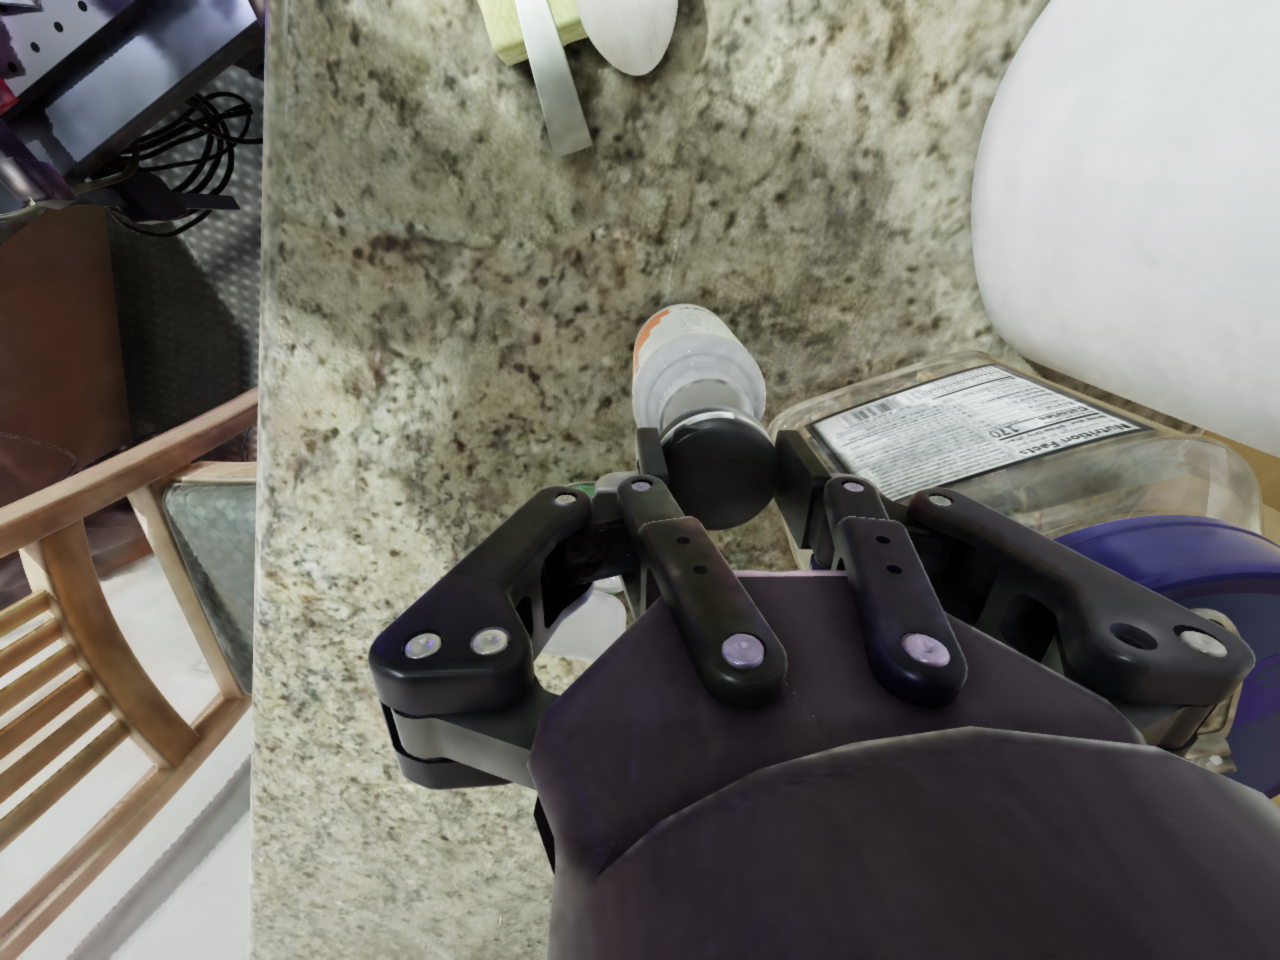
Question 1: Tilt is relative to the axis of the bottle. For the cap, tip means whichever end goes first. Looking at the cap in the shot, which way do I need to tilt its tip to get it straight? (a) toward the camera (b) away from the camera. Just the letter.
b
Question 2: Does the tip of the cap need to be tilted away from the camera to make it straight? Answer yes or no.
yes
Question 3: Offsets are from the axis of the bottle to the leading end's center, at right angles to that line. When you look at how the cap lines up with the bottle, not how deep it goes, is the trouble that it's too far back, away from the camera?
Yes
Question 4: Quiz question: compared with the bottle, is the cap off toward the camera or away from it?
Away from it
